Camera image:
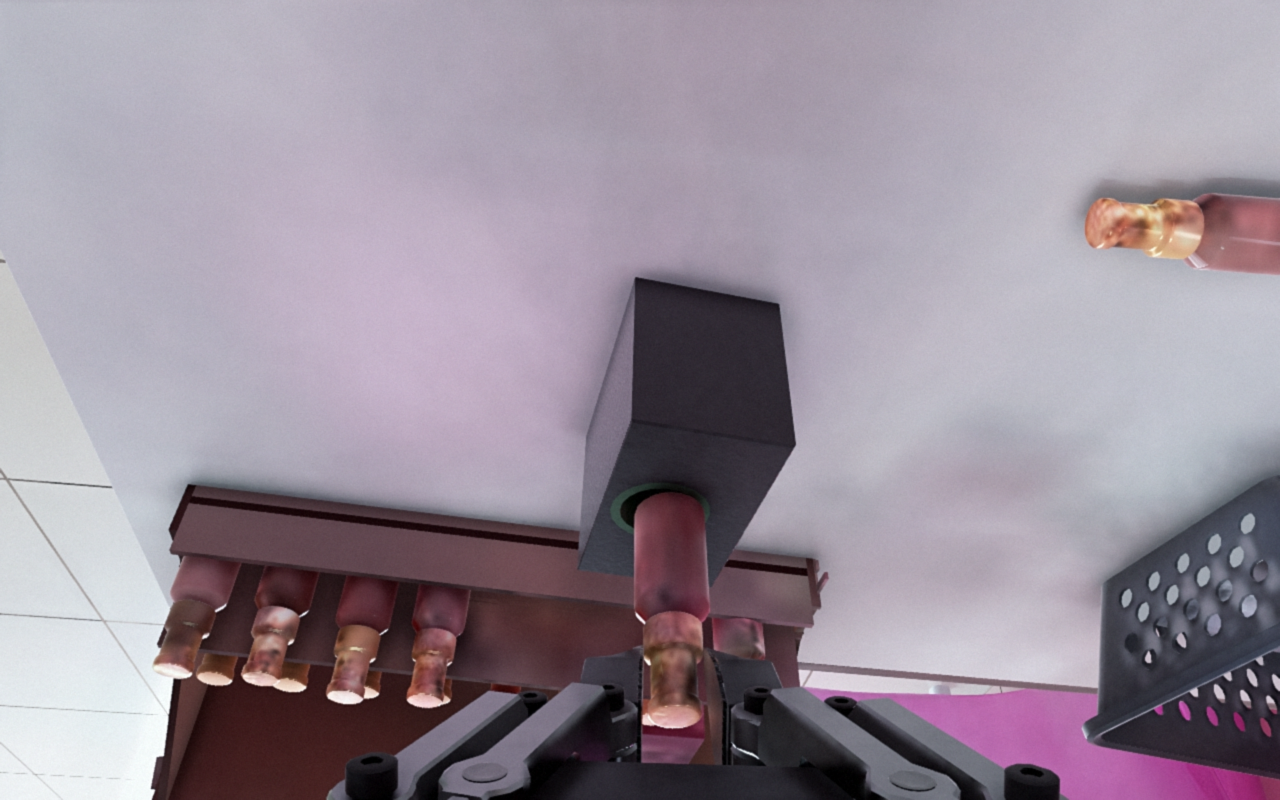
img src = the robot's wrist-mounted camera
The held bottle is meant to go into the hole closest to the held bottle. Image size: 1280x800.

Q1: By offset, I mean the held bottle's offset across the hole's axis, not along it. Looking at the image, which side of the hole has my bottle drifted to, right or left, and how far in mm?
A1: Right, 3 mm

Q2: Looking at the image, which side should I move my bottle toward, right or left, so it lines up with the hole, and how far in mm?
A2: Left, 3 mm

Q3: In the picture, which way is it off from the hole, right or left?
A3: right

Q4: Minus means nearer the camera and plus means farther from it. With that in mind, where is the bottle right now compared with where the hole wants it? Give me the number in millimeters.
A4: -4 mm
